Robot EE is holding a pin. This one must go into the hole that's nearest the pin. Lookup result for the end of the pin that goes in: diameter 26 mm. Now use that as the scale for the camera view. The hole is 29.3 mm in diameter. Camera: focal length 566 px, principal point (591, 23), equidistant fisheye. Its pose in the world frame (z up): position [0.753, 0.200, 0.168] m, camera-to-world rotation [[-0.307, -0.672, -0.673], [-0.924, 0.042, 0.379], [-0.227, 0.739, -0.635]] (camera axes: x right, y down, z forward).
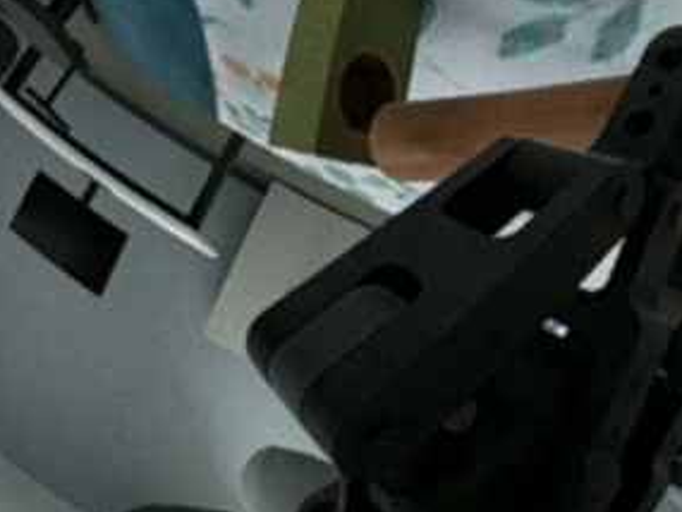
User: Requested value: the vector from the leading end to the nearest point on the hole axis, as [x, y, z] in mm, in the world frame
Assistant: [4.2, 0.0, -15.9]
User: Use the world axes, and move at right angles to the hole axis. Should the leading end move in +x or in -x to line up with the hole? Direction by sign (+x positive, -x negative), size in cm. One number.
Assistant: 0.42
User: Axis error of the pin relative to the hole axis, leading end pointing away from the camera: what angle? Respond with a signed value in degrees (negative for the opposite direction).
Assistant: 5
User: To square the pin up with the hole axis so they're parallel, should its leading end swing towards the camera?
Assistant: yes
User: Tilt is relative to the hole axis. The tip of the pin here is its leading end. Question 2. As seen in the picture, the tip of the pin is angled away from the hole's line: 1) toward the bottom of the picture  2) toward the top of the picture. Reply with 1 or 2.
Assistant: 1
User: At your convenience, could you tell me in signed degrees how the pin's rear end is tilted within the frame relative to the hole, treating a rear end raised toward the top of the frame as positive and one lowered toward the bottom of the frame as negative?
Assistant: +7°
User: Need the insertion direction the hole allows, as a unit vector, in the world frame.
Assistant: [0.00, 1.00, 0.00]
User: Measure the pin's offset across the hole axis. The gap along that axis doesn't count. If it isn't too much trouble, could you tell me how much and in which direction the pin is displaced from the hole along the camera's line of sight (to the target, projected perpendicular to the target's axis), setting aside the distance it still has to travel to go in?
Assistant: 4.8 mm toward the camera
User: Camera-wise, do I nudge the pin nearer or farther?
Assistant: farther
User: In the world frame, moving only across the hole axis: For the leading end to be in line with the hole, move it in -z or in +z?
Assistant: -z
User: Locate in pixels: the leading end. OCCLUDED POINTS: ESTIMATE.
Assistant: (394, 141)
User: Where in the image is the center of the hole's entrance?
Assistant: (368, 94)
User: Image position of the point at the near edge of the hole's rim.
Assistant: (338, 90)
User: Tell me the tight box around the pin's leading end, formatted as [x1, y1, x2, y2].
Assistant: [366, 103, 420, 180]
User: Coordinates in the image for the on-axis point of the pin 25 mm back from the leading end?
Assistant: (450, 138)
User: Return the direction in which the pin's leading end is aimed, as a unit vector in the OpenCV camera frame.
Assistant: [-0.89, 0.17, 0.43]
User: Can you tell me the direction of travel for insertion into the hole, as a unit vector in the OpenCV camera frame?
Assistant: [-0.92, 0.04, 0.38]
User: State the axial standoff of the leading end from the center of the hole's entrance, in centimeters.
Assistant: 1.85
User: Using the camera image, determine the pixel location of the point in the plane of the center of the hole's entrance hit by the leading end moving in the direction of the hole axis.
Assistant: (356, 137)
